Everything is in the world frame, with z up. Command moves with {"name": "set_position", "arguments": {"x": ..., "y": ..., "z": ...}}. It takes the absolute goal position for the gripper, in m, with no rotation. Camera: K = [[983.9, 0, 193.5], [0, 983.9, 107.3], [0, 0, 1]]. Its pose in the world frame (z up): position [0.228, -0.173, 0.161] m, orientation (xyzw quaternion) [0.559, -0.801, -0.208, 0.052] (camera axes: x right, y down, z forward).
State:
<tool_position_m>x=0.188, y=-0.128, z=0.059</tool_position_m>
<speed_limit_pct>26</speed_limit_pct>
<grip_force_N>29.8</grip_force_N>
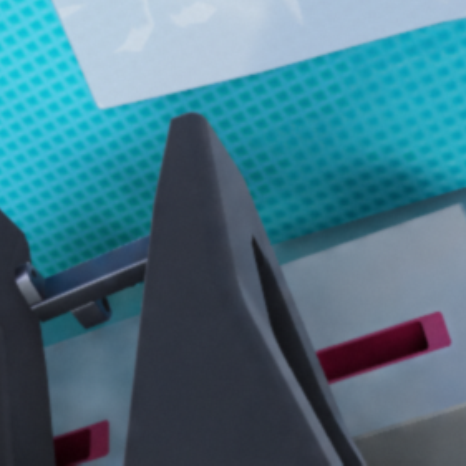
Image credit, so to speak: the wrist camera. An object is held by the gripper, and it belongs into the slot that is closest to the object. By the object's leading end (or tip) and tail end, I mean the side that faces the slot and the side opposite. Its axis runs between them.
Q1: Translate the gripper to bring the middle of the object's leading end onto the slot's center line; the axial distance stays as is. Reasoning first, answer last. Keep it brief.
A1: Now at x=0.188, y=-0.128, z=0.059
Move by x=0.000, y=-0.015, z=0.000
x: 0.188 + 0.000 = 0.188
y: -0.128 - 0.015 = -0.143
z: 0.059 + 0.000 = 0.059
Answer: {"name": "set_position", "arguments": {"x": 0.188, "y": -0.143, "z": 0.059}}
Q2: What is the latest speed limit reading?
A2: 26%
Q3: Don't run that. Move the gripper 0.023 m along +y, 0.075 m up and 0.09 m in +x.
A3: {"name": "set_position", "arguments": {"x": 0.278, "y": -0.105, "z": 0.134}}
